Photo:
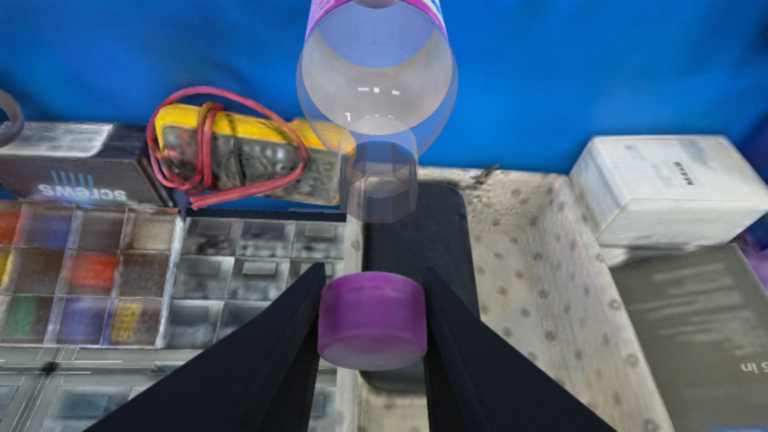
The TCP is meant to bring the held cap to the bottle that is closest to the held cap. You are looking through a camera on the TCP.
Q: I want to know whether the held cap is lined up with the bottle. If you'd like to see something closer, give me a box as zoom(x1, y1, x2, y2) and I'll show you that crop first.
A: zoom(200, 70, 510, 380)
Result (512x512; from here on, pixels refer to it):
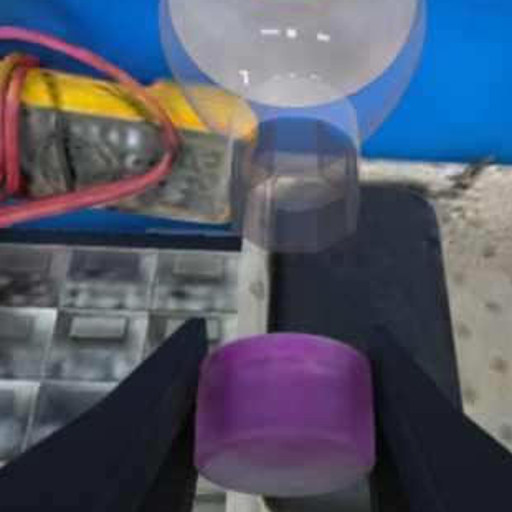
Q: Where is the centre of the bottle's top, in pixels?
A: (294, 215)
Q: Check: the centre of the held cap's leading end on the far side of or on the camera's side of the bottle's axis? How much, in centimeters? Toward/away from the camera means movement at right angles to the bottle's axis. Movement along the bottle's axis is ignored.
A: Far side, 1.44 cm
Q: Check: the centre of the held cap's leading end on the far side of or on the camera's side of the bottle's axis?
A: Far side
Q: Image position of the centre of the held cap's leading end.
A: (285, 374)
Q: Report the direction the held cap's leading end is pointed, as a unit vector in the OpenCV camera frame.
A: [-0.01, -0.79, 0.61]
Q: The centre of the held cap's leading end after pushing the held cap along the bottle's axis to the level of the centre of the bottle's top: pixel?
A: (285, 261)
